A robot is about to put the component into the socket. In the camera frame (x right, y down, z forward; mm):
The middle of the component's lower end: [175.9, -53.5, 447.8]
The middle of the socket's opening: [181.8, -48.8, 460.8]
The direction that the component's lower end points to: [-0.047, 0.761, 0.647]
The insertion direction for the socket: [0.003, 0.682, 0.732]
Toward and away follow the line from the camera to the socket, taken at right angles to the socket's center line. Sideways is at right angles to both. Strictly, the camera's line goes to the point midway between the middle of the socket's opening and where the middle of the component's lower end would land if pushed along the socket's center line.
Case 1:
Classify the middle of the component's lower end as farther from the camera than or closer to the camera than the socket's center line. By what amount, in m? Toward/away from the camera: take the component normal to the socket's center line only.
Closer, 0.0075 m

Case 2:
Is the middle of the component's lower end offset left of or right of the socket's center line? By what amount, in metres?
Left, 0.0027 m

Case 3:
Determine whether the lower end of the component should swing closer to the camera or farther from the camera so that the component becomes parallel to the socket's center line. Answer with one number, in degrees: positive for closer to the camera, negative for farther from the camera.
-7
